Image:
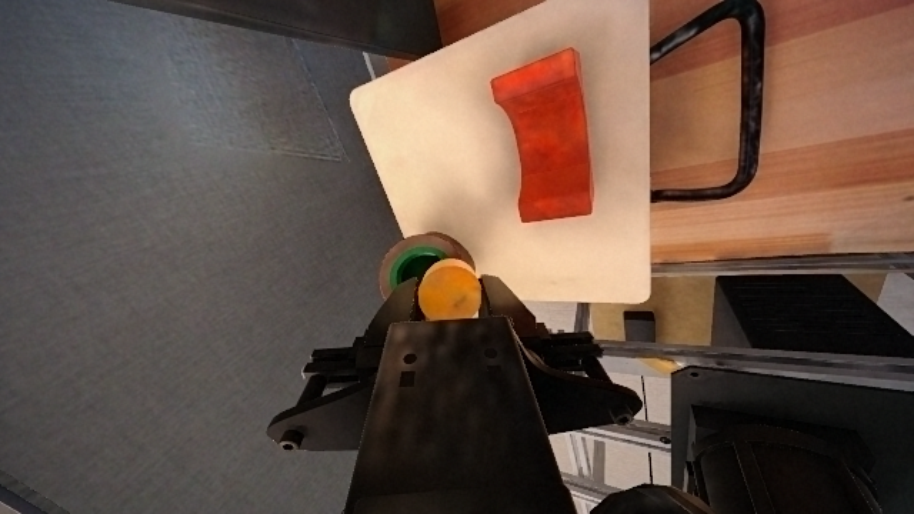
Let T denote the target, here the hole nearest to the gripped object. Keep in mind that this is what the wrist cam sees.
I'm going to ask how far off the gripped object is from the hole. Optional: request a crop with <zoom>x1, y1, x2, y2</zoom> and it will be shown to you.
<zoom>330, 200, 530, 400</zoom>
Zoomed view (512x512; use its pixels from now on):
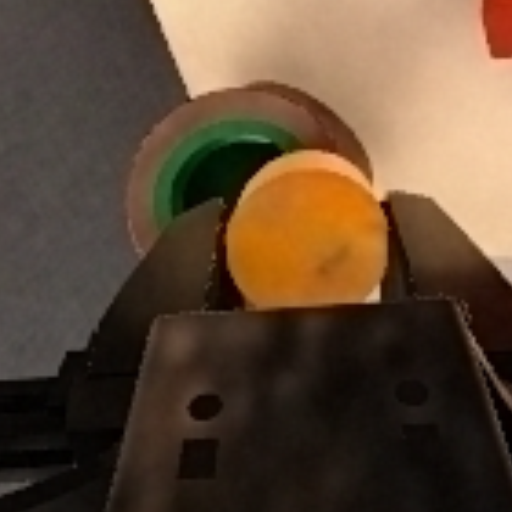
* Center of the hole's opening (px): (238, 198)
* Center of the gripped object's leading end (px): (307, 214)
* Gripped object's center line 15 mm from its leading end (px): (307, 233)
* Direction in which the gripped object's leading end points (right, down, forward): [-0.03, -0.12, 0.99]
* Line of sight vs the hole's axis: 6 degrees
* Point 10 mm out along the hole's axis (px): (232, 198)
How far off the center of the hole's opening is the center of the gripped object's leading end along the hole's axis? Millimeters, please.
Unclear when looking along the axis: roughly 0 to 10 mm. A side view would settle it.
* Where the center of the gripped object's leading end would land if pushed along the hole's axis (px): (307, 214)
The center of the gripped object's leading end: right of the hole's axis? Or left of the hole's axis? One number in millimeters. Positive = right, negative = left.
14
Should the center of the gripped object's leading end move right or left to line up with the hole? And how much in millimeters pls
14 mm left
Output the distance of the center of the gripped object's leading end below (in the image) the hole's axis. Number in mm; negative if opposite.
3
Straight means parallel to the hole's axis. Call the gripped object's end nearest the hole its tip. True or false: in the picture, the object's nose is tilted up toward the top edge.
True
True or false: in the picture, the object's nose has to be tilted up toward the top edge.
False
